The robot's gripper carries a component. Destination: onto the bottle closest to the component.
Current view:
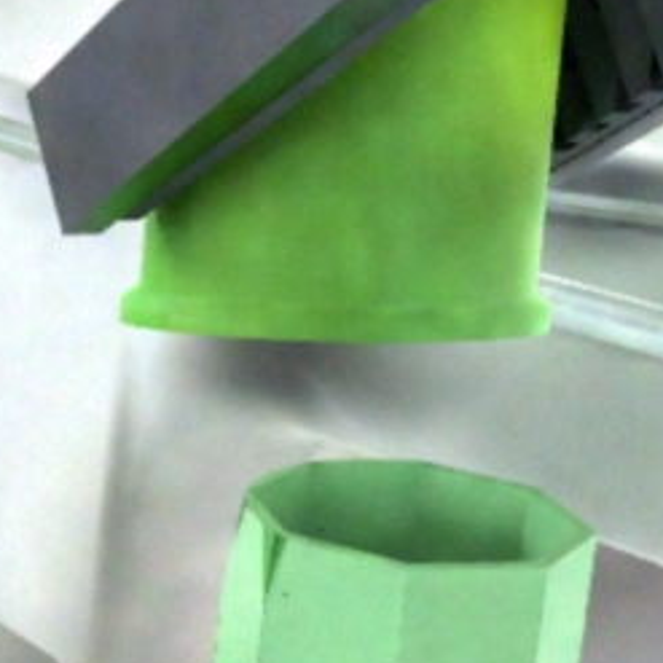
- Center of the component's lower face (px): (334,333)
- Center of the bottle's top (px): (414,508)
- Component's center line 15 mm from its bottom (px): (337,158)
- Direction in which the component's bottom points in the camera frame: [-0.02, 0.99, 0.15]
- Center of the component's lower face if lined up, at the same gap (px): (432,367)
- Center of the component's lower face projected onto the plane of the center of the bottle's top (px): (319,467)
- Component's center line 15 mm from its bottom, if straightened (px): (354,161)
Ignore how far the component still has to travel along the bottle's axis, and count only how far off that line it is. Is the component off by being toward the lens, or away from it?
Away from the lens, 8.6 mm.
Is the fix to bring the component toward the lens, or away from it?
Toward the lens, 8.6 mm.
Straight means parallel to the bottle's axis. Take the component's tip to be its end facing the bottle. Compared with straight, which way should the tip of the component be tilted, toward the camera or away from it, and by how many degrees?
Away from the camera, 5.9°
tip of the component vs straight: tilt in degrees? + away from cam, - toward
-5.9°
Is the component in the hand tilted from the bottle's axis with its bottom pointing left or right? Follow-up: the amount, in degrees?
5.8° right
